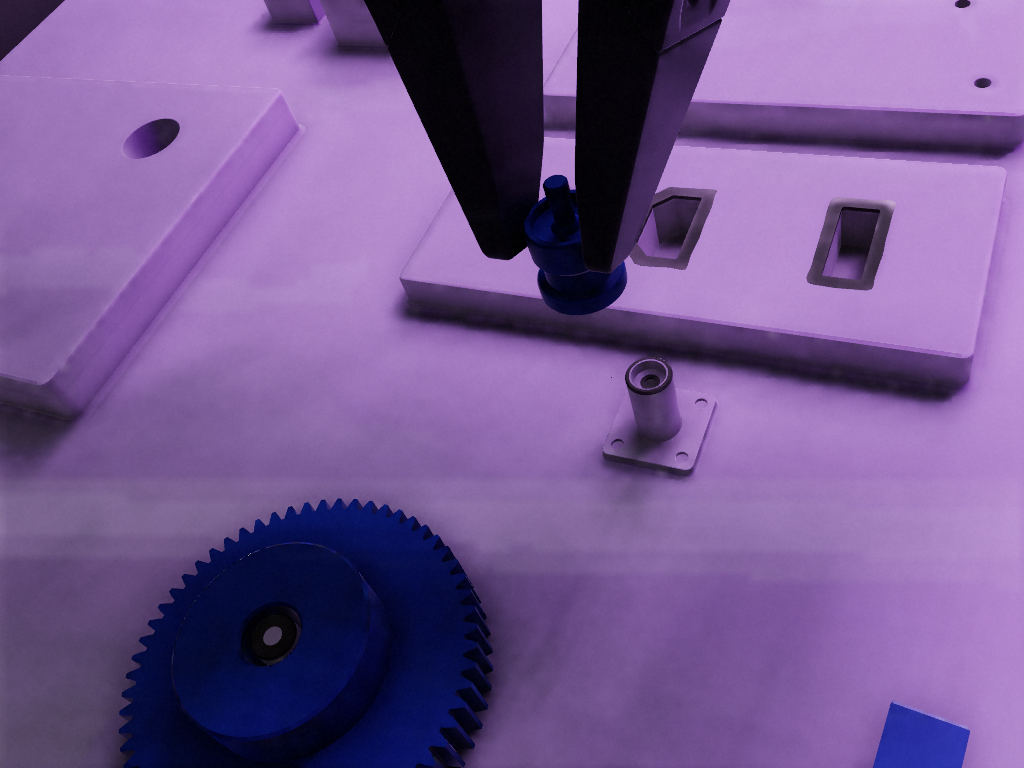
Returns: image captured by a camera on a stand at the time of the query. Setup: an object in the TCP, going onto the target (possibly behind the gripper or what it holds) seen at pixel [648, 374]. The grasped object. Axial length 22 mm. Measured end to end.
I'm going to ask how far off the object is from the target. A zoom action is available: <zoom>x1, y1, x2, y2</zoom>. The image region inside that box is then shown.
<zoom>490, 150, 780, 440</zoom>
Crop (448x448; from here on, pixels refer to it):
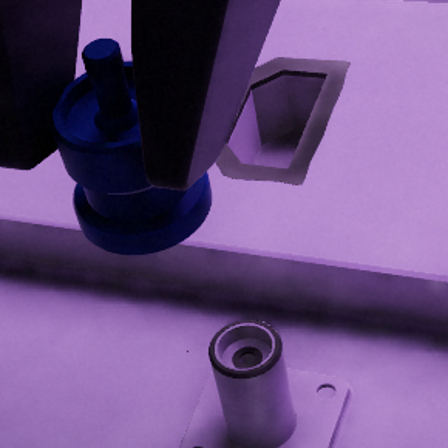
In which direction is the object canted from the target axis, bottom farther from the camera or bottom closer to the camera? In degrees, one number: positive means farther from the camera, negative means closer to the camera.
-1
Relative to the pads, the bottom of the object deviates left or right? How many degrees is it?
1° right
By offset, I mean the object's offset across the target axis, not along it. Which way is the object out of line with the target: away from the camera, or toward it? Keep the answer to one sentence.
It is out of line away from the camera.
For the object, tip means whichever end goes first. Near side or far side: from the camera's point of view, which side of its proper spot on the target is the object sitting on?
Far side
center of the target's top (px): x=244, y=346
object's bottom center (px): x=145, y=208
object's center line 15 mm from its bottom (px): x=115, y=104
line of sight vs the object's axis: 46°
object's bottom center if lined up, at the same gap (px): x=219, y=231
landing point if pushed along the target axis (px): x=176, y=322
